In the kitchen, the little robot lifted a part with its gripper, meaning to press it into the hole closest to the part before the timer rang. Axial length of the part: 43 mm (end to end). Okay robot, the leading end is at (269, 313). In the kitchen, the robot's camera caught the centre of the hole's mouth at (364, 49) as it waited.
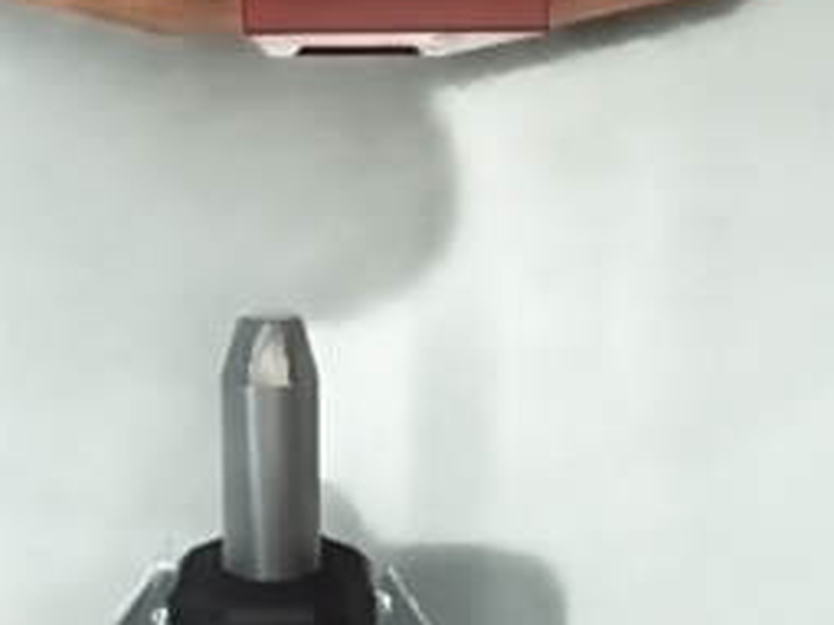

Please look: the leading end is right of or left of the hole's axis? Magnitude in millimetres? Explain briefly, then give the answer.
Leading end at (269, 313), hole at (364, 49)
Gap along the axis ≈ 21.1 mm
Pushed straight in, it lands at (265, 51)
Its miss has a component of 98.9 px left
Scale that way ≈ 12.87 px/mm
Offset = 98.9 / 12.87 = 7.7 mm
Answer: Left, 7.7 mm

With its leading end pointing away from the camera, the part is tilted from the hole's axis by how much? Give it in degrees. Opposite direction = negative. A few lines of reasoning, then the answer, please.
Leading end at (269, 313)
20 mm back along its center line: (272, 549)
If it were straight, that would be at (273, 545)
The difference has a component of 3.3 px closer to the camera
At about 5.07 px/mm, that's 3.3 / 5.07 = 0.7 mm
Its tail end leans asin(0.7 / 20) = 2° that way, so its leading end points farther from the camera
Answer: 2
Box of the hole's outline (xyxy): [296, 42, 453, 54]
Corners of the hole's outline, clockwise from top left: (296, 45), (453, 42), (415, 51), (298, 54)
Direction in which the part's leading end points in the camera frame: [-0.01, -0.99, -0.12]
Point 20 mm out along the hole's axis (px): (365, 304)
